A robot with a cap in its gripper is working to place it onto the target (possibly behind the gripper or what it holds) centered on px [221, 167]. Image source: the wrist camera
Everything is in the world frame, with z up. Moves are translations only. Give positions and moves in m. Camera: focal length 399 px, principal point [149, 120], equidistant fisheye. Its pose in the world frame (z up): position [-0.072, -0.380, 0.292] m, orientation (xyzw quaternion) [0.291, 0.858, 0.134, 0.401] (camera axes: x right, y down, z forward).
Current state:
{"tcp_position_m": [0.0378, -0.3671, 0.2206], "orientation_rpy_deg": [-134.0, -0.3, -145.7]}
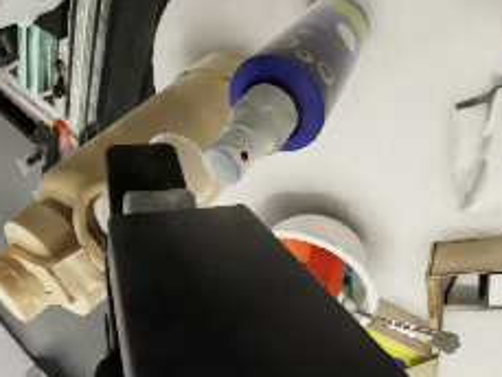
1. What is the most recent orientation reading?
[-134.0, -0.3, -145.7]
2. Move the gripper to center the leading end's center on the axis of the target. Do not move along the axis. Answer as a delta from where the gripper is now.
[0.0013, 0.0113, 0.0000]
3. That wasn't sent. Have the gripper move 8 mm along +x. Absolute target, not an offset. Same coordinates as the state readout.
[0.0458, -0.3671, 0.2206]
